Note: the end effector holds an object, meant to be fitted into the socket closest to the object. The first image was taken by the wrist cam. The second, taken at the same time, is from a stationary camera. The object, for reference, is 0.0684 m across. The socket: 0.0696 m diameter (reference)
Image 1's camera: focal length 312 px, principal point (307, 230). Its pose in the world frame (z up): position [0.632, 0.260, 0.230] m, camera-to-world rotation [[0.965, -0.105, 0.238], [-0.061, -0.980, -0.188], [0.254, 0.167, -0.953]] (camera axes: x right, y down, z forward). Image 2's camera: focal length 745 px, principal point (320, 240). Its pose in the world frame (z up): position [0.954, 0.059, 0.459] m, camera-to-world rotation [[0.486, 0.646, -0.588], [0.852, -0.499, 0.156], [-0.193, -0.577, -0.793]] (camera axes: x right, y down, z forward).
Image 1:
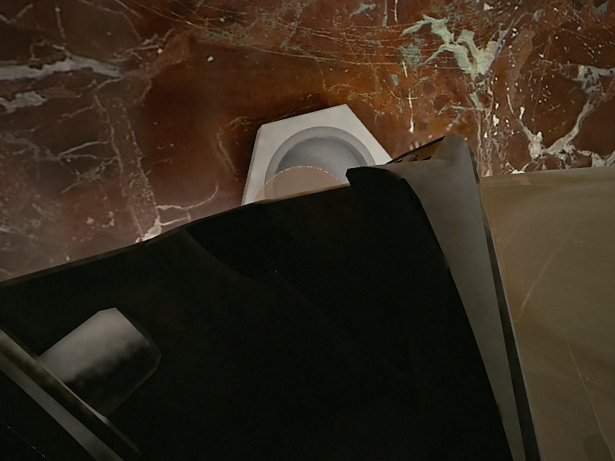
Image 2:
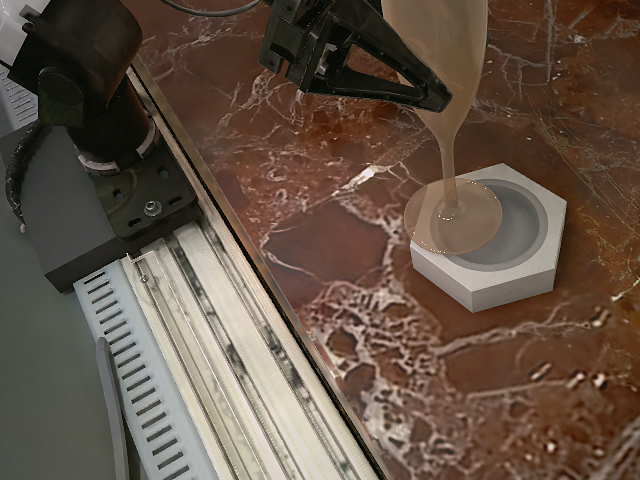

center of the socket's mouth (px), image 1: (324, 189)
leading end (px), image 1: (304, 219)
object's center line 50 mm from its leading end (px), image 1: (326, 231)
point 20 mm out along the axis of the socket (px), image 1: (334, 190)
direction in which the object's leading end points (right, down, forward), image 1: [-0.23, -0.16, 0.96]
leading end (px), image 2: (452, 216)
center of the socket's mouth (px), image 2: (488, 223)
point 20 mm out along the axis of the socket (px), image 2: (487, 205)
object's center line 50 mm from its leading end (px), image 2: (448, 168)
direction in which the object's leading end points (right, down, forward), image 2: [0.19, 0.60, 0.78]
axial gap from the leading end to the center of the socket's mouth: 6 mm
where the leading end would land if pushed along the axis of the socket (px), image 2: (452, 221)
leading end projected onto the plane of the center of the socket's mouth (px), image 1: (302, 218)
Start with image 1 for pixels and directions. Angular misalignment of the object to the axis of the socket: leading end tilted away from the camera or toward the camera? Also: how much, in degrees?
away, 1°
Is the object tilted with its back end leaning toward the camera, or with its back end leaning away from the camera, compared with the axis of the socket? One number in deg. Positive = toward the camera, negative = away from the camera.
1
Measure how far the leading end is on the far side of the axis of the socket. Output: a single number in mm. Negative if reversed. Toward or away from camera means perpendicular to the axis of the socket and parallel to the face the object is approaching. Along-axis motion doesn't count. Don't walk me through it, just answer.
-9
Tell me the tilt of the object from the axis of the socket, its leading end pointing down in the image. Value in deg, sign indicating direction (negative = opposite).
0
